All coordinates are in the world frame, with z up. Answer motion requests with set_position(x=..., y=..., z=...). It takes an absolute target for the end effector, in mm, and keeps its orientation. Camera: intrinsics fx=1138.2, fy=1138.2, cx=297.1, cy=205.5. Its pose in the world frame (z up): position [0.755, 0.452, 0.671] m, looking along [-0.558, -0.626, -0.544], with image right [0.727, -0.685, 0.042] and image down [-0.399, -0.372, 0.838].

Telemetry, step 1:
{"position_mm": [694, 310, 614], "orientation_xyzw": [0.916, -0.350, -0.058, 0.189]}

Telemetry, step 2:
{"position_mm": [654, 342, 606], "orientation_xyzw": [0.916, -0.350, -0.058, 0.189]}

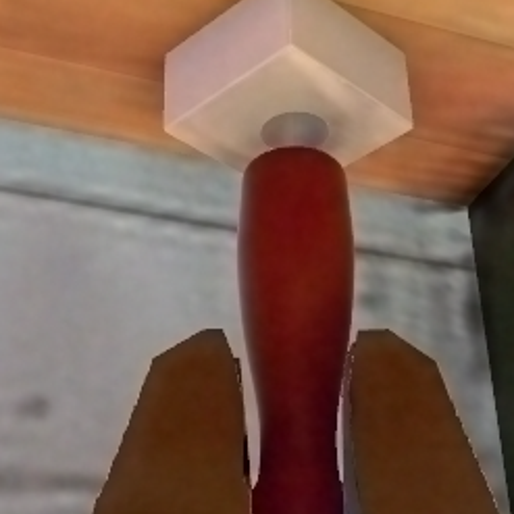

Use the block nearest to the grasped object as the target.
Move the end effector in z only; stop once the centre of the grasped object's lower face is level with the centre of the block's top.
set_position(x=654, y=342, z=599)
